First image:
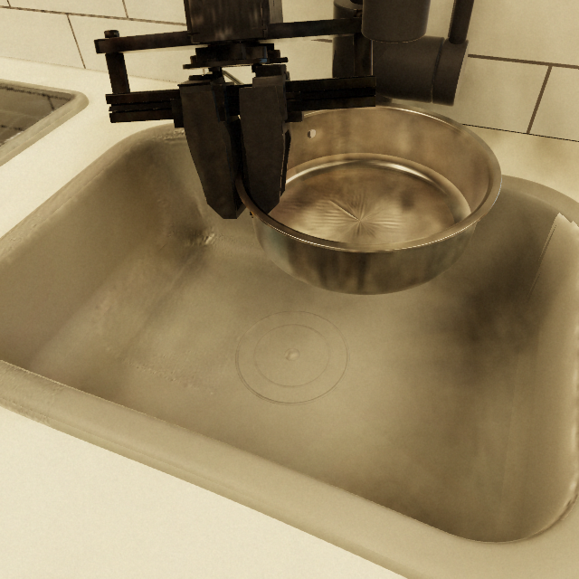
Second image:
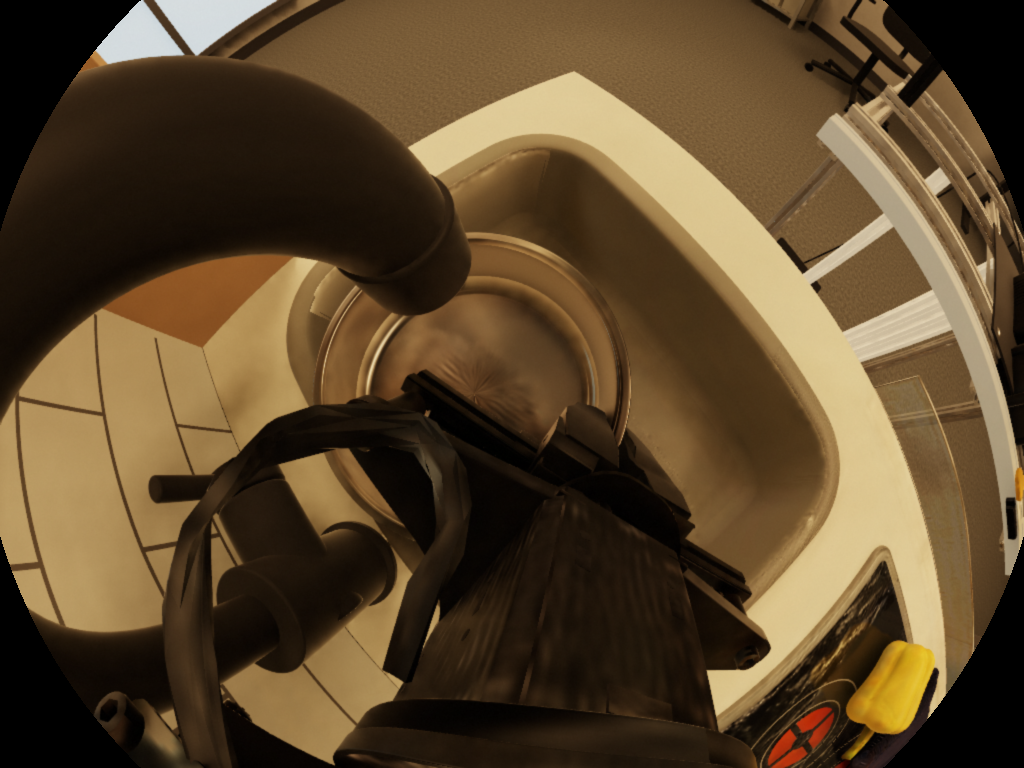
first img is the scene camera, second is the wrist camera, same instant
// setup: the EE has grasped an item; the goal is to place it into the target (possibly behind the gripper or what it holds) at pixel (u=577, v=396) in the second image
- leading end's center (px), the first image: [360, 222]
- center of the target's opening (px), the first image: [281, 256]
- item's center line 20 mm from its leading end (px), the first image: [362, 182]
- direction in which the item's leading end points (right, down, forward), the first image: [0.06, 0.68, 0.73]
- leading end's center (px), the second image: [474, 393]
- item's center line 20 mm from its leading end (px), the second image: [466, 384]
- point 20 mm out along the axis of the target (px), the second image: [586, 387]
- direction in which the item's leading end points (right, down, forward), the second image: [0.03, 0.17, 0.98]
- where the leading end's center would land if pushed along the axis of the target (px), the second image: [475, 394]
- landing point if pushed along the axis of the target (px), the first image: [359, 224]
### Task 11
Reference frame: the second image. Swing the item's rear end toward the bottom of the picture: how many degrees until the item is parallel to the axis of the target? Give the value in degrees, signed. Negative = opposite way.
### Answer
0
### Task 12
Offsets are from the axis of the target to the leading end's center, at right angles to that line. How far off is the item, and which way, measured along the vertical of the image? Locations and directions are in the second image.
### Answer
1.2 mm toward the top
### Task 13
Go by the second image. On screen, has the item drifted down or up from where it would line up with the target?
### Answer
Up
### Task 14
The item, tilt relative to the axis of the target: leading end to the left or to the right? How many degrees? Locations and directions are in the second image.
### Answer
1° left
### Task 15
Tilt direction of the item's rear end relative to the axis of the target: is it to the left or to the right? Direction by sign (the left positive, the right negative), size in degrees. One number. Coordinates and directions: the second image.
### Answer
-1
